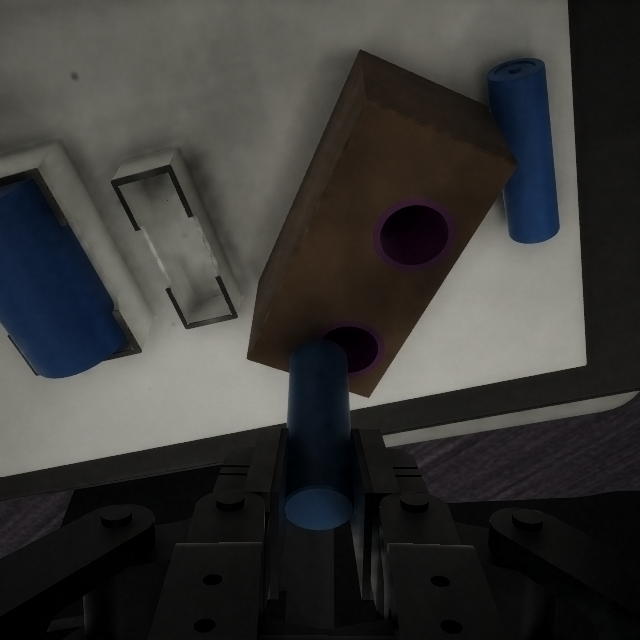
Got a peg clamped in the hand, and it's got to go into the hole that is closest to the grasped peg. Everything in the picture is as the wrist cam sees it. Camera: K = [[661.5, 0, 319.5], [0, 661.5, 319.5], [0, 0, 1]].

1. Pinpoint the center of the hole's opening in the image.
[348, 350]
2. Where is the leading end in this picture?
[318, 359]
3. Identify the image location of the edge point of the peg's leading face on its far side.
[319, 380]
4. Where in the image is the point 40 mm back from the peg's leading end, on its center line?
[319, 473]
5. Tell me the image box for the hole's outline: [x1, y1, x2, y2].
[318, 326, 378, 372]
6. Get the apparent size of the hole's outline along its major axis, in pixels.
60 px
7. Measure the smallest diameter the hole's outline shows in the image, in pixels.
46 px
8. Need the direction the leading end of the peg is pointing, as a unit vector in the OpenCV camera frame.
[-0.01, -0.61, 0.79]
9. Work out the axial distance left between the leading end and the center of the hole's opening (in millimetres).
2.0 mm
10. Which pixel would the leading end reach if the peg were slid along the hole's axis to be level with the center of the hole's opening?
[318, 355]
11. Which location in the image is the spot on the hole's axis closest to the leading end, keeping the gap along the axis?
[348, 354]
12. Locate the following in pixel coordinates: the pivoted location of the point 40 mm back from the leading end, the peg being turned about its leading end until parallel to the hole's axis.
[316, 472]
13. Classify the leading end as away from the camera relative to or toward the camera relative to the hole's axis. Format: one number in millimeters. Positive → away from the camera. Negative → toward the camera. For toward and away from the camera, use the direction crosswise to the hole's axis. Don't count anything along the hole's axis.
1.7
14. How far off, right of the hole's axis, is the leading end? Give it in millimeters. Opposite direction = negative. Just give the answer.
-8.3
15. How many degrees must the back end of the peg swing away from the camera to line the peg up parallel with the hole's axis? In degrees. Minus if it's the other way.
-1
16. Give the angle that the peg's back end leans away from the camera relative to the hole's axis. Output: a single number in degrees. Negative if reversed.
1
